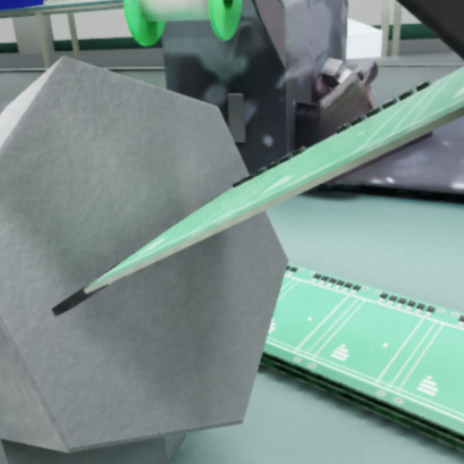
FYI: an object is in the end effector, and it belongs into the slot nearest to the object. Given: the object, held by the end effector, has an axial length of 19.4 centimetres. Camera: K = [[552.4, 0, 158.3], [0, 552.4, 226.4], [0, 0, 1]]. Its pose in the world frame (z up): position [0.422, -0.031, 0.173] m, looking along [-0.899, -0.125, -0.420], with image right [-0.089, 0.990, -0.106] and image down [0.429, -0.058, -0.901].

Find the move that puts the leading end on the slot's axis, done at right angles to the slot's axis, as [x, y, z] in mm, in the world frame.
[0.4, 1.7, -3.3]

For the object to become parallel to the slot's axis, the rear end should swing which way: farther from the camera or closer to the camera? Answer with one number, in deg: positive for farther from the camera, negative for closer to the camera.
-8.9

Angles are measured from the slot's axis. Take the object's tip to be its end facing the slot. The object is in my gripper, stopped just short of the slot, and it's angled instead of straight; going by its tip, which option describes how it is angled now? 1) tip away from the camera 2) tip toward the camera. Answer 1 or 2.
2

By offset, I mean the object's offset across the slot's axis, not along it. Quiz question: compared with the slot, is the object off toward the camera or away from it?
Toward it

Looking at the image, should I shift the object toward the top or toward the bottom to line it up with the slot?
Shift it toward the bottom of the image.

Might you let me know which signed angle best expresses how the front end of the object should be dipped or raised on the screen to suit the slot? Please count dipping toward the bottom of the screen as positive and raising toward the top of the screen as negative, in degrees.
-7.5°

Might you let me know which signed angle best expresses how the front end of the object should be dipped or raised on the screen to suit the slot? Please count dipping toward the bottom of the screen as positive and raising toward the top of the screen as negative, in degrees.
-7.5°

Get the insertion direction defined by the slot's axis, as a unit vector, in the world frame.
[-0.54, -0.72, -0.44]

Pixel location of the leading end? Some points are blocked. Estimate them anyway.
(171, 230)

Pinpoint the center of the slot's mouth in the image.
(158, 246)

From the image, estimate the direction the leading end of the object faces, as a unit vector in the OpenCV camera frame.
[-0.68, 0.36, 0.64]

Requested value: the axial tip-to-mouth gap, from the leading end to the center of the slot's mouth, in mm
9.5 mm

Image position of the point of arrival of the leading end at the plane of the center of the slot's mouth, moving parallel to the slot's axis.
(151, 237)

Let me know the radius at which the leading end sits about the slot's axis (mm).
3.8 mm
